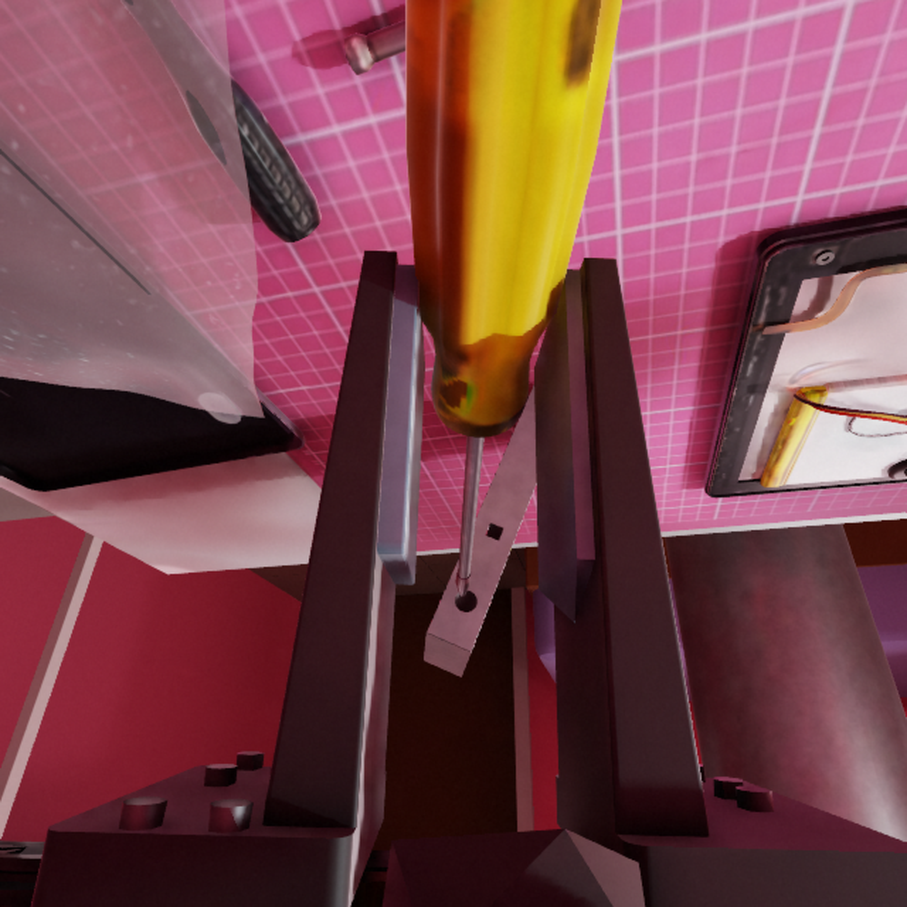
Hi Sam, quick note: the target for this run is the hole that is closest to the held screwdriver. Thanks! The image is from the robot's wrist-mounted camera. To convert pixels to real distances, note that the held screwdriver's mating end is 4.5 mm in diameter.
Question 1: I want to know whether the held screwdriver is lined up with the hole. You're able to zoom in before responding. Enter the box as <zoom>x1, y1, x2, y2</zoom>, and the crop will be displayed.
<zoom>390, 530, 540, 680</zoom>
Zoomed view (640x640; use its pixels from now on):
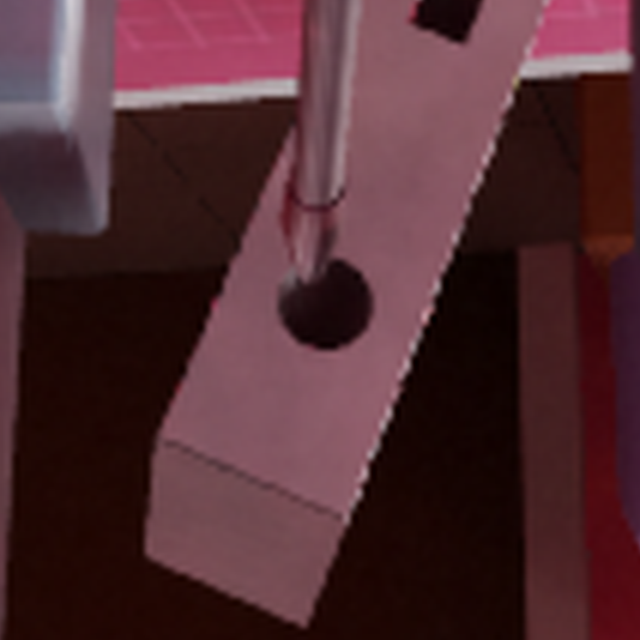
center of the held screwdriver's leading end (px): (309, 268)
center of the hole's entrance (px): (325, 303)
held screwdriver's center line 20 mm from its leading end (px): (316, 163)
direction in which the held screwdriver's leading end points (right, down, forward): [-0.01, 0.54, 0.84]
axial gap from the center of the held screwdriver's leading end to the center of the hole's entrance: 16 mm
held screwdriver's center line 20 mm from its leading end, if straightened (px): (332, 173)
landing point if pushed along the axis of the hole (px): (293, 331)

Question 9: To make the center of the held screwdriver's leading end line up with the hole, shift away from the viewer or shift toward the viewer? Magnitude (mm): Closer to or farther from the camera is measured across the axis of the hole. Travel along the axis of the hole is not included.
3 mm away

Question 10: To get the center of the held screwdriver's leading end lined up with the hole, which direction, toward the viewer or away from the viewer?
away

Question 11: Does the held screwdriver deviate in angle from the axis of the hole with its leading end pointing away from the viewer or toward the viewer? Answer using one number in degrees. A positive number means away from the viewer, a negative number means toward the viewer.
-1.1

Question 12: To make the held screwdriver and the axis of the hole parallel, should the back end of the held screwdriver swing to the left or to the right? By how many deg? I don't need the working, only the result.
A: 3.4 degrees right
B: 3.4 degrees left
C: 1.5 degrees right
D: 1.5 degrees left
A
